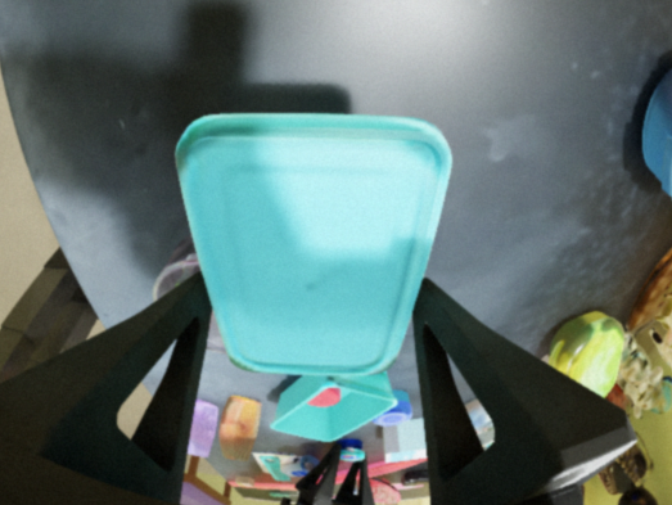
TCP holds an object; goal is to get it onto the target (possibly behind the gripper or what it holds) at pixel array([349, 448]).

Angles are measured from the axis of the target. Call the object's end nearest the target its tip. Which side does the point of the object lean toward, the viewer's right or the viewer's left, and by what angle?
The viewer's right, 8.3°
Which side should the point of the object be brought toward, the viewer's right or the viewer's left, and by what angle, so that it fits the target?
The viewer's left, 8.3°
